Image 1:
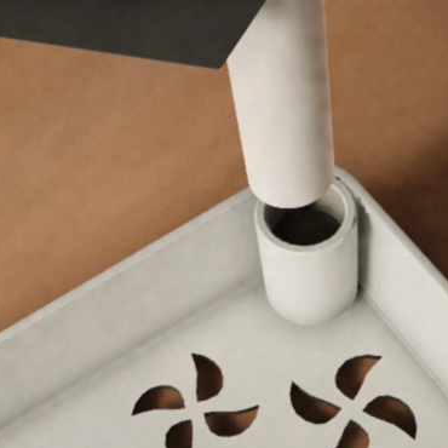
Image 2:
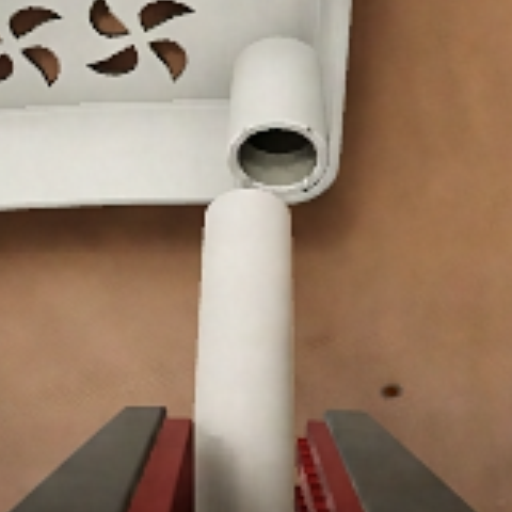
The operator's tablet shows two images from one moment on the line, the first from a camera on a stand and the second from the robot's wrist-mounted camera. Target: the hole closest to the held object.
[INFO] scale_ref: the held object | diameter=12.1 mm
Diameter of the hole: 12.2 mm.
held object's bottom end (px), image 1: [290, 174]
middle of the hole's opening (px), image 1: [305, 211]
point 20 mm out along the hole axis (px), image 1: [299, 136]
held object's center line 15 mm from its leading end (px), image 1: [283, 108]
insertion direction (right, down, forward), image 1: [0.24, 0.48, 0.84]
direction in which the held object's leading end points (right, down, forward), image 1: [0.25, 0.49, 0.83]
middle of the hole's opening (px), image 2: [277, 159]
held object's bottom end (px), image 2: [248, 218]
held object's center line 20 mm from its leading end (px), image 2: [246, 321]
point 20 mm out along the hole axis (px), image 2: [275, 246]
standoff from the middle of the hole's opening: 19 mm
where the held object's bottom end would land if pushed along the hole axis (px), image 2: [251, 139]
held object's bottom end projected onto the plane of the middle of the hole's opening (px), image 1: [297, 241]
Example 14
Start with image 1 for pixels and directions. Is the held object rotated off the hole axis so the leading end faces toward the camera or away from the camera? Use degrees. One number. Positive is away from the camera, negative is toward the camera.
-1
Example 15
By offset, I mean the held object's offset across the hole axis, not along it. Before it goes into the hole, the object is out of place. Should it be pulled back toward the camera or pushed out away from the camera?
Pushed out
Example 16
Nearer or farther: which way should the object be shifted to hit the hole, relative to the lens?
Farther
